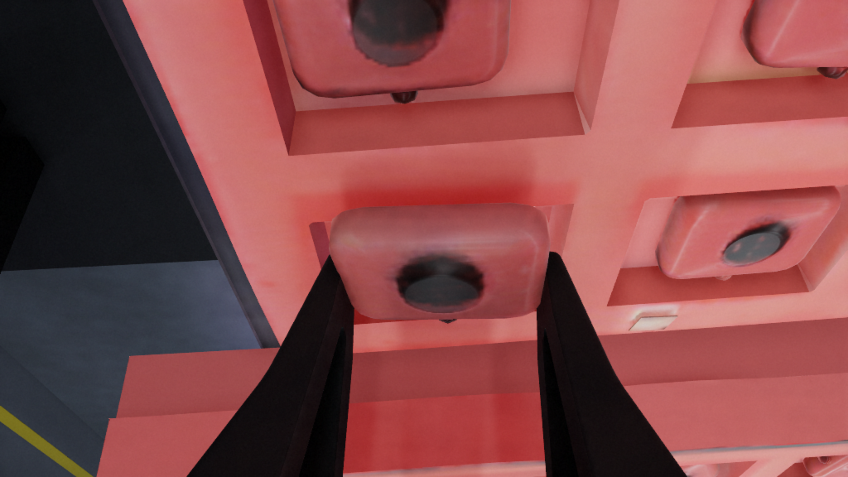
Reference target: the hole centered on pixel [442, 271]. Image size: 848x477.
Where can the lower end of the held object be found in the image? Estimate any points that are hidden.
(442, 249)

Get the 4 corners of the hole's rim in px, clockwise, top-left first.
(307, 221), (575, 203), (549, 310), (336, 325)

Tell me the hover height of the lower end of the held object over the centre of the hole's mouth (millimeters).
16.5

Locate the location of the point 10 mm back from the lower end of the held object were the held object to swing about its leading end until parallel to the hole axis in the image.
(446, 290)

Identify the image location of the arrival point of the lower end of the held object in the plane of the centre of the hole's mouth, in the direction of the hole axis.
(436, 188)

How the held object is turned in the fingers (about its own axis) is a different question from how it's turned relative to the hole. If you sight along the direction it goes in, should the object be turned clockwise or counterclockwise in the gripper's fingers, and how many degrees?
Clockwise, 3 degrees

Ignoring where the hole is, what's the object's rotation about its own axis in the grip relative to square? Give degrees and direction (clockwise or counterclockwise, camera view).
3° counterclockwise

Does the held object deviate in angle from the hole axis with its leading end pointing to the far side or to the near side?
Near side

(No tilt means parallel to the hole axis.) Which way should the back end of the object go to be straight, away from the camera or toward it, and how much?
Toward the camera, 5 degrees.

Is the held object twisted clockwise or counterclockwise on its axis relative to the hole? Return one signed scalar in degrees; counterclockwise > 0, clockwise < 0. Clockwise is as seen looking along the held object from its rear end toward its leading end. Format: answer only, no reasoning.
4

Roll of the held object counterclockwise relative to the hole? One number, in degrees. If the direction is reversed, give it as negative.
4

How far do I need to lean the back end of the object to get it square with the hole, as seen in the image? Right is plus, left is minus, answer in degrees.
6°

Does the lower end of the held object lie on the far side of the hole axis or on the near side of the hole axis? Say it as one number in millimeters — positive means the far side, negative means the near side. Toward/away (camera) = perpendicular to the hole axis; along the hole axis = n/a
-32.2

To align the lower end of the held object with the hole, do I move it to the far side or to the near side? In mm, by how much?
32.2 mm to the far side
